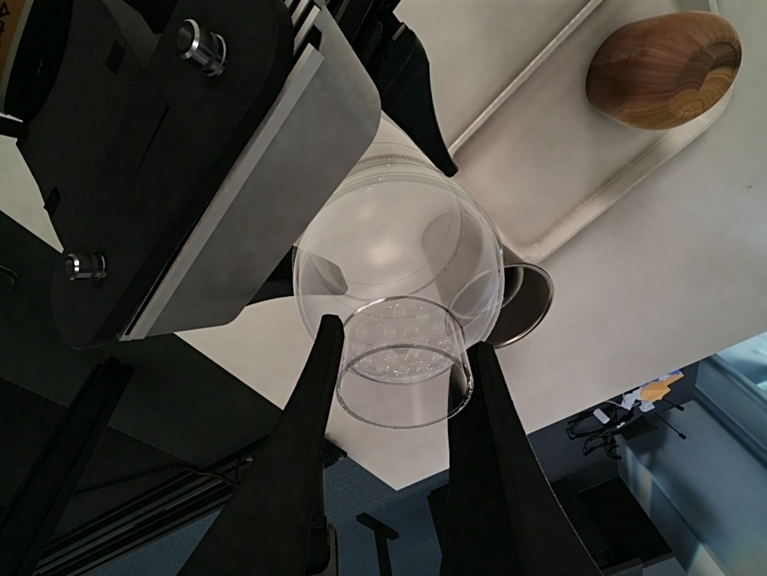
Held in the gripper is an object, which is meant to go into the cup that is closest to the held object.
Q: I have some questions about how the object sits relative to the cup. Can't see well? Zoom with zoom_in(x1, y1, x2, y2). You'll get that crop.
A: zoom_in(200, 60, 610, 470)
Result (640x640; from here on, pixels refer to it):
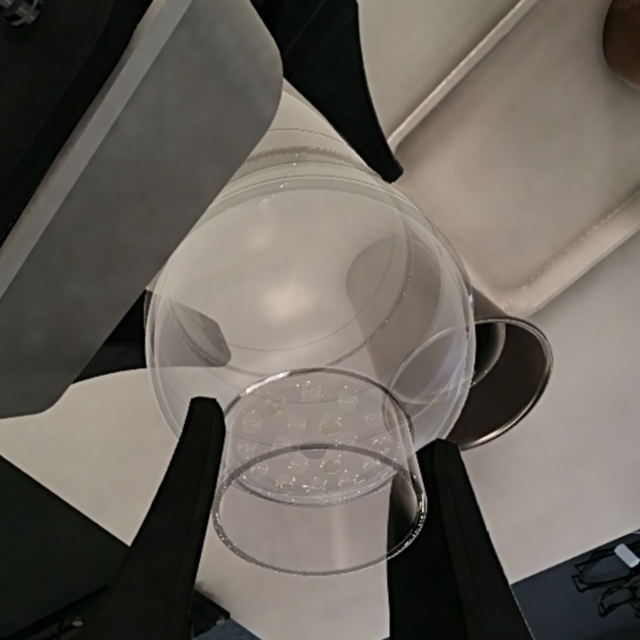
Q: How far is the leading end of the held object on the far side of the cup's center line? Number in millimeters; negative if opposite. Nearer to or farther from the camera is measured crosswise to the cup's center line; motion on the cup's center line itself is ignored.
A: -6.0
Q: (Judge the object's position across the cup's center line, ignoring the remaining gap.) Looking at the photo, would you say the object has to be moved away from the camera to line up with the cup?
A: Yes
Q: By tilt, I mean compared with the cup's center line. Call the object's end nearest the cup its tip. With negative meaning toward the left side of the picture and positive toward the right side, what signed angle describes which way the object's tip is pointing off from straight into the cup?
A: +10°
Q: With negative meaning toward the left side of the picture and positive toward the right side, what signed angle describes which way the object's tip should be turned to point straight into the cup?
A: -10°
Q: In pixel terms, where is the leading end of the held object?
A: [306, 300]
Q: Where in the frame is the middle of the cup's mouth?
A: [291, 278]
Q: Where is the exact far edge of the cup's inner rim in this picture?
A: [326, 364]
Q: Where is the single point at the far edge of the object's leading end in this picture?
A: [343, 397]
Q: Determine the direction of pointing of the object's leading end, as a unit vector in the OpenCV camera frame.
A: [0.00, -0.61, 0.79]
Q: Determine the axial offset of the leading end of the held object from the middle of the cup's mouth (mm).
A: 25.3 mm
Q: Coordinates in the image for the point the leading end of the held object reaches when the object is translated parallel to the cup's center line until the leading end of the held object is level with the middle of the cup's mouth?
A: [290, 261]
